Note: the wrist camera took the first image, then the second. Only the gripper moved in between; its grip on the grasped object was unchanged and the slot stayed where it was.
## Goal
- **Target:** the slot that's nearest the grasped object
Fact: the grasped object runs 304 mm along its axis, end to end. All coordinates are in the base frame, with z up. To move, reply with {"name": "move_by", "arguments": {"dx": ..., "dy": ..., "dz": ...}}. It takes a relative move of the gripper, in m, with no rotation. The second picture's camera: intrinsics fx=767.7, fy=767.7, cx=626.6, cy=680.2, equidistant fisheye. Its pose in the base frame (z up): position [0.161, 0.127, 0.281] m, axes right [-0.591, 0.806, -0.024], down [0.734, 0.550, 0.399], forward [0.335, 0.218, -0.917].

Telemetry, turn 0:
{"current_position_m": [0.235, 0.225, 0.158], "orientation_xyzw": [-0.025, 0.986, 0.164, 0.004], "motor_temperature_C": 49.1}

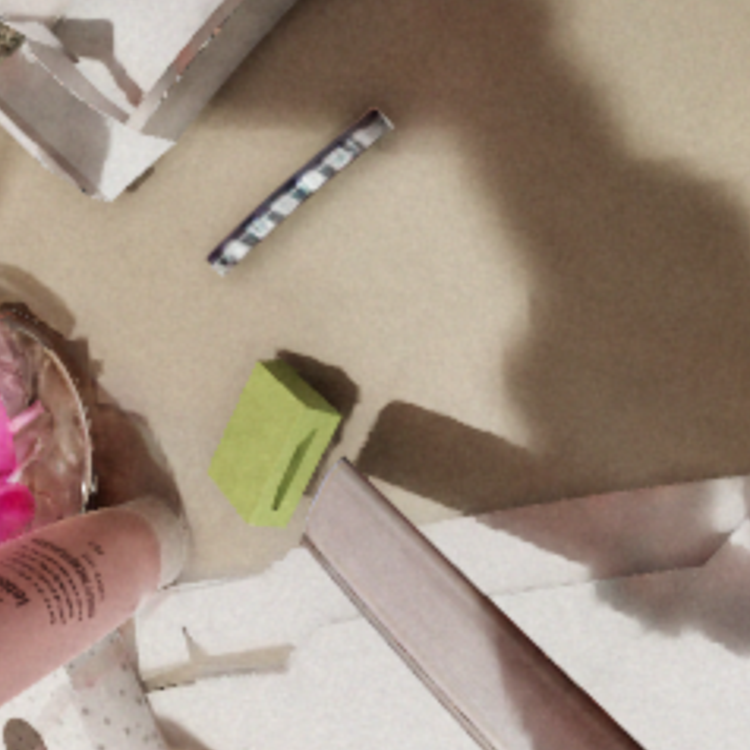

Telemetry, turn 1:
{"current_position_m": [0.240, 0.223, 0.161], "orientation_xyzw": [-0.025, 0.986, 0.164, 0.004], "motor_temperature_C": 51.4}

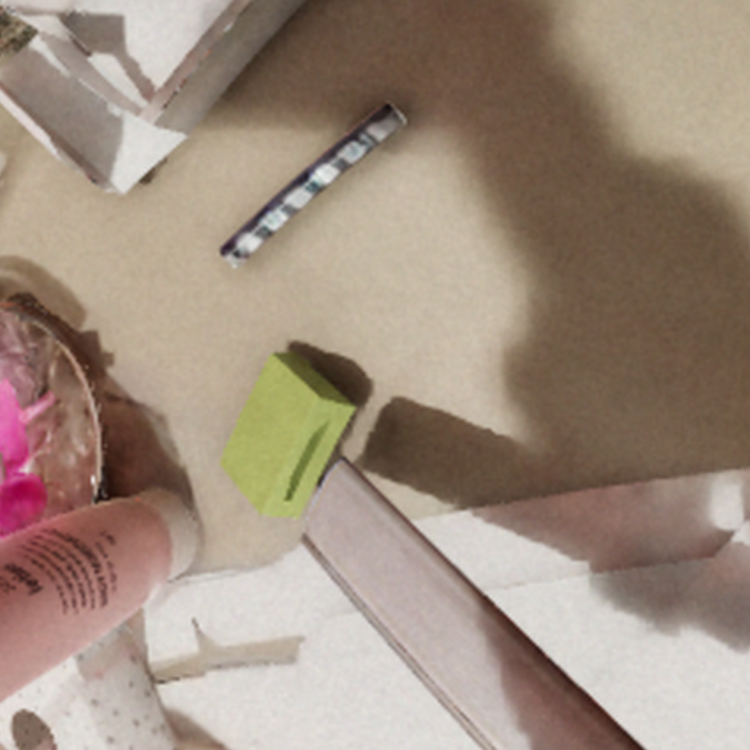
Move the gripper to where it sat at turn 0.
{"name": "move_by", "arguments": {"dx": -0.005, "dy": 0.002, "dz": -0.003}}
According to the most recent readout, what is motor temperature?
51.4 C
